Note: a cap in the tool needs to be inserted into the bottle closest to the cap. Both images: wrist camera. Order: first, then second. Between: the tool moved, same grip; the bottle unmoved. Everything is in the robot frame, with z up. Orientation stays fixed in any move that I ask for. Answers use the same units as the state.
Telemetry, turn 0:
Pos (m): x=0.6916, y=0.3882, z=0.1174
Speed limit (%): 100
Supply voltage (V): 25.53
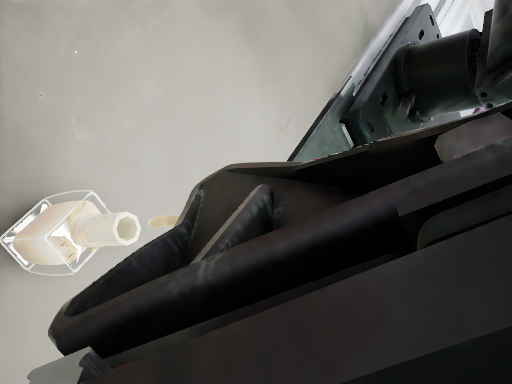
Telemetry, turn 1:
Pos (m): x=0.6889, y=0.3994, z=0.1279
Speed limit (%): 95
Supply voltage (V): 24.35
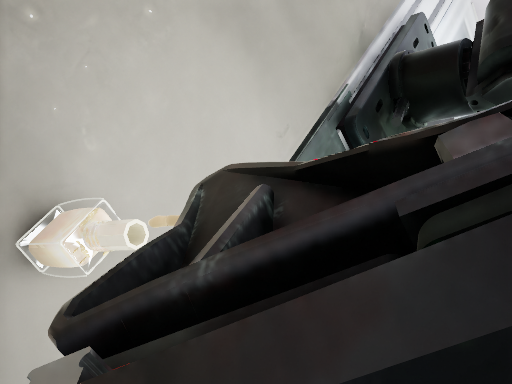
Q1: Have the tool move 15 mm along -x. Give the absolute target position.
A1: x=0.6739, y=0.3994, z=0.1279
